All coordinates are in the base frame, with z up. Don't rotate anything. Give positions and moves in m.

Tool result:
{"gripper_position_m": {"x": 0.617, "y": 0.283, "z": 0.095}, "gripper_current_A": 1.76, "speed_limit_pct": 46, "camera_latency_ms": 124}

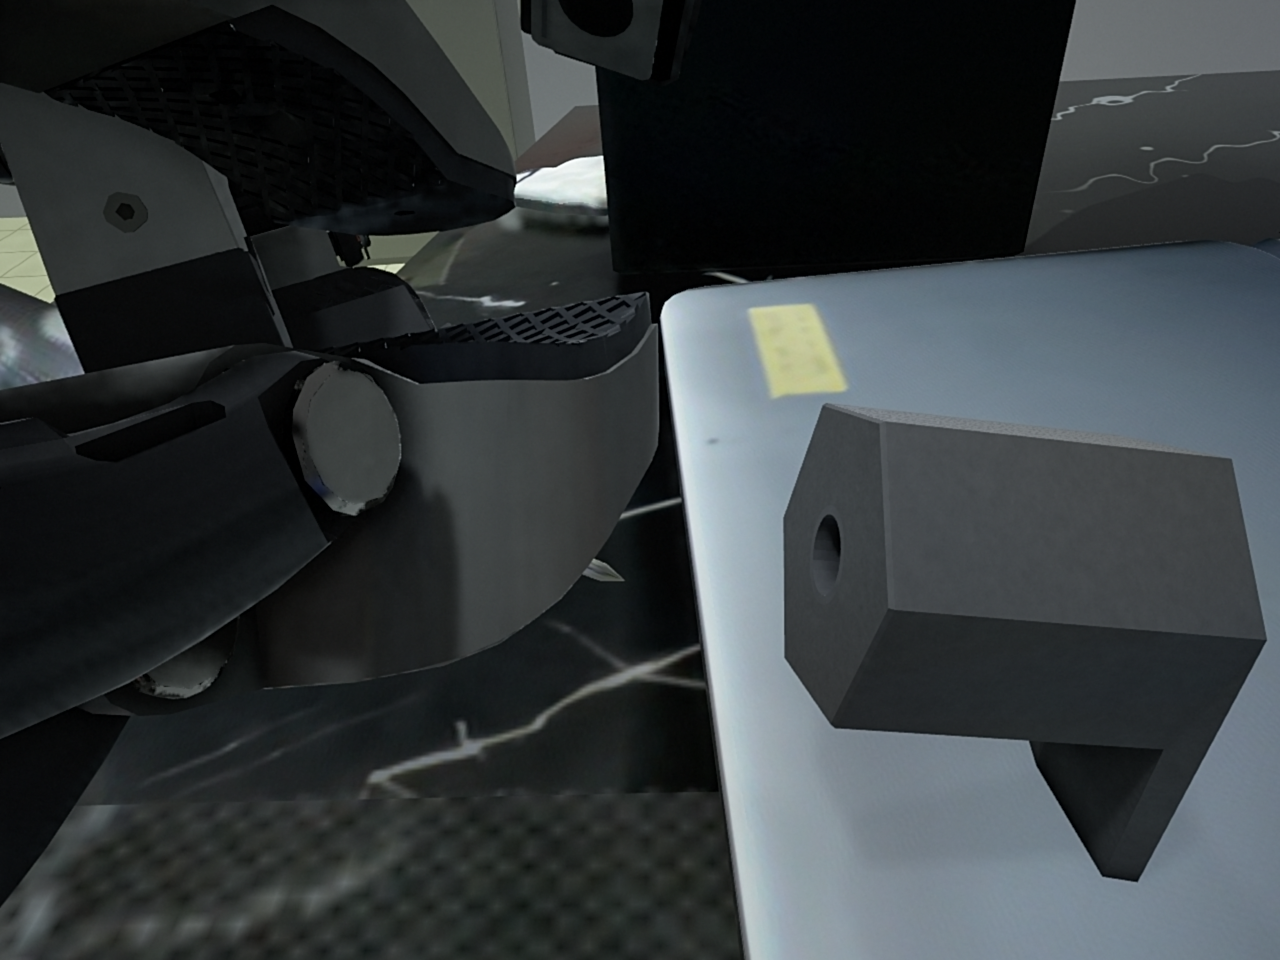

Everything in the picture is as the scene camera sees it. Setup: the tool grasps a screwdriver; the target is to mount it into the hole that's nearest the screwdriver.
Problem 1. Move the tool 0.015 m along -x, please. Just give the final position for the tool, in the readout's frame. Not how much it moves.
{"x": 0.602, "y": 0.283, "z": 0.095}
